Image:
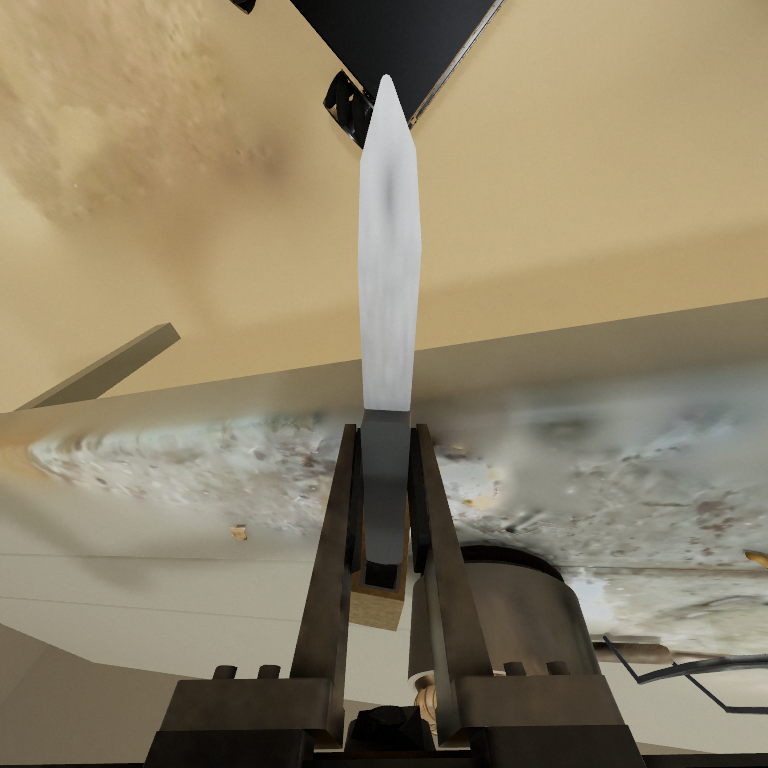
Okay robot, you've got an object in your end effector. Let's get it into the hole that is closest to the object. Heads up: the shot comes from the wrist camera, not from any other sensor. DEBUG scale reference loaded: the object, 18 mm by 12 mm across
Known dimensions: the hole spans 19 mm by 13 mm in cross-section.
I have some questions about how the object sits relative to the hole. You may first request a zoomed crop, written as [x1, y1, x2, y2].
[310, 460, 490, 640]
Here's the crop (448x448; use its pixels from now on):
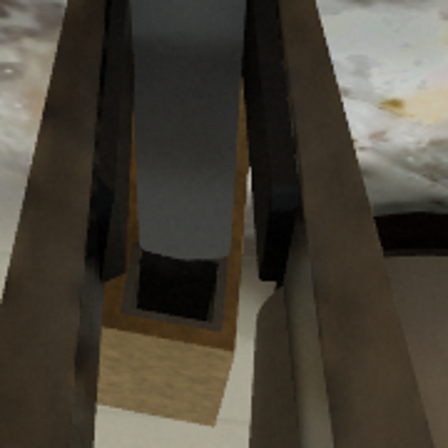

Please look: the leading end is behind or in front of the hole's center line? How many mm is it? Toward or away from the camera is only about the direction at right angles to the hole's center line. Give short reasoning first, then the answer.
Leading end at [186, 229], hole at [175, 284]
Gap along the axis ≈ 33.8 mm
Pushed straight in, it lands at [176, 298]
Its miss has a component of 13.4 px toward the viewer
Scale that way ≈ 4.65 px/mm
Offset = 13.4 / 4.65 = 2.9 mm
Final answer: In front, 2.9 mm
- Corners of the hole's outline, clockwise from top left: [141, 249], [218, 263], [212, 322], [130, 307]
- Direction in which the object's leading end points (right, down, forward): [0.00, 0.80, 0.60]
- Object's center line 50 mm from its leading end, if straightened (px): [207, 87]
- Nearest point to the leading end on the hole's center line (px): [185, 214]
